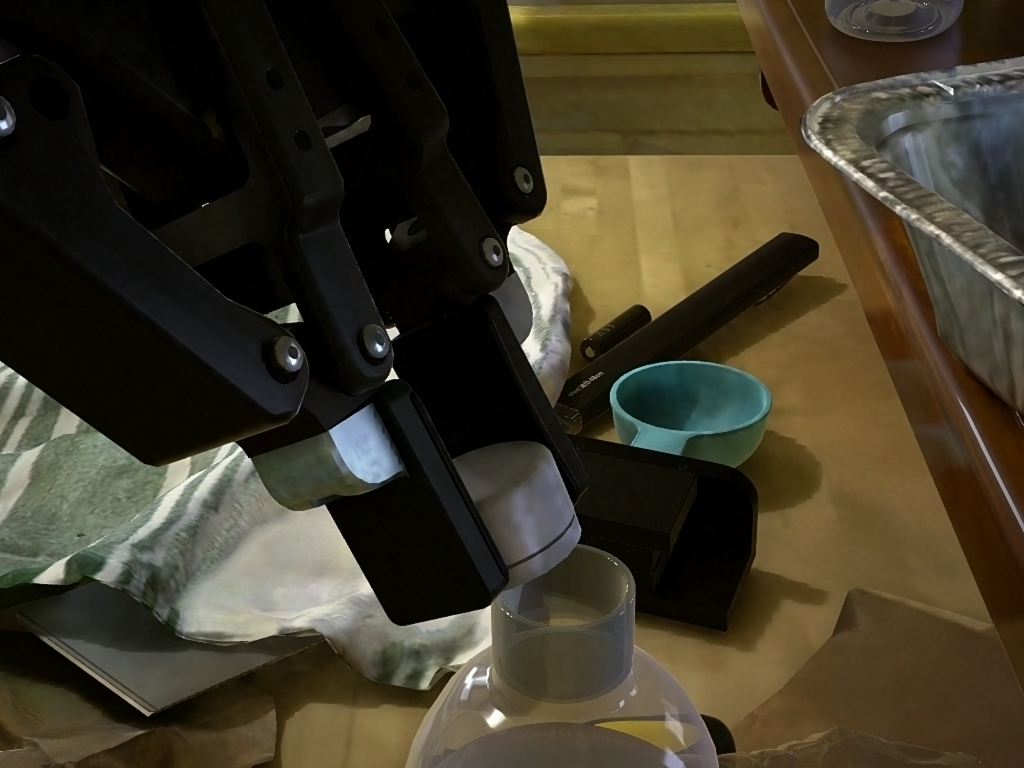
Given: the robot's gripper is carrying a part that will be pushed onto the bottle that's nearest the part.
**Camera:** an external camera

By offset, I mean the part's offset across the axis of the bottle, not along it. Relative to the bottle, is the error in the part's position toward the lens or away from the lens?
Toward the lens
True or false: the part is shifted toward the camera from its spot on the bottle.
True
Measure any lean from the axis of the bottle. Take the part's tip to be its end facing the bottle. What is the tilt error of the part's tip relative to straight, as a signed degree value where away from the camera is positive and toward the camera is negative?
-11°
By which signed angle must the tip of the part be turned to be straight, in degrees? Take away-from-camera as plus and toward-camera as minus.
+11°
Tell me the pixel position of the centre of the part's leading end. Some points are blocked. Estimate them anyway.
(506, 556)
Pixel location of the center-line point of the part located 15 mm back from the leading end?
(474, 476)
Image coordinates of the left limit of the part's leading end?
(431, 581)
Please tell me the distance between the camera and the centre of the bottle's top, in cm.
26.1 cm
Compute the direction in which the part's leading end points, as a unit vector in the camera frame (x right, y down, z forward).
[0.34, 0.90, 0.28]
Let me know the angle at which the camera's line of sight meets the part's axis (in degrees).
67°
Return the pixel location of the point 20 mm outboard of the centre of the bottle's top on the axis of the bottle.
(563, 488)
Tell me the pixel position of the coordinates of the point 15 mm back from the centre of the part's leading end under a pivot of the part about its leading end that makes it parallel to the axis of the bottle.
(505, 479)
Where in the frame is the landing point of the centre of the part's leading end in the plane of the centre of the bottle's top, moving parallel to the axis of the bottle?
(508, 627)
